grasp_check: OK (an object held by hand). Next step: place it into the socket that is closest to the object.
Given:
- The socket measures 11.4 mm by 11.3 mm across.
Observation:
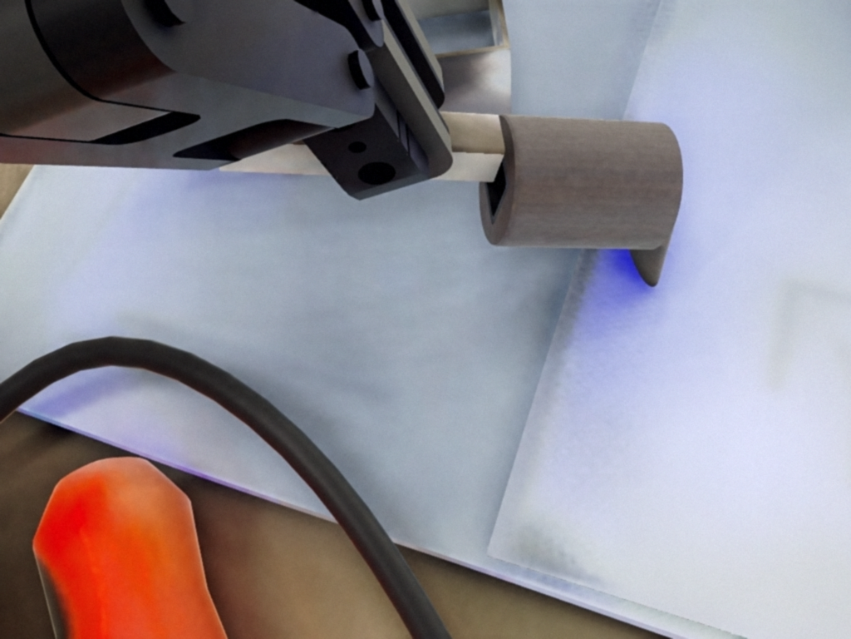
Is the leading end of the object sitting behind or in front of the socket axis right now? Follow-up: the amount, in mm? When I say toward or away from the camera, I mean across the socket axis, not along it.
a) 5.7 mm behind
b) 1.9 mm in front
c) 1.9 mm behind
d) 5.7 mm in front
d
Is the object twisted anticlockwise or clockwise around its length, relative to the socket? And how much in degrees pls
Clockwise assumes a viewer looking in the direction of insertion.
0°
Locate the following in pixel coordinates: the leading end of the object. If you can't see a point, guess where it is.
[495, 148]
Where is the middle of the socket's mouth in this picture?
[495, 180]
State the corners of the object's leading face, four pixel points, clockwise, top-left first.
[498, 112], [505, 151], [492, 184], [485, 146]
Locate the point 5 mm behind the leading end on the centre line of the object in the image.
[471, 147]
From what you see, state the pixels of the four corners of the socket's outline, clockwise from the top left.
[498, 142], [506, 185], [492, 219], [485, 177]
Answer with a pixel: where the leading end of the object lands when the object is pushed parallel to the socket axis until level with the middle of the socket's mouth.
[505, 149]
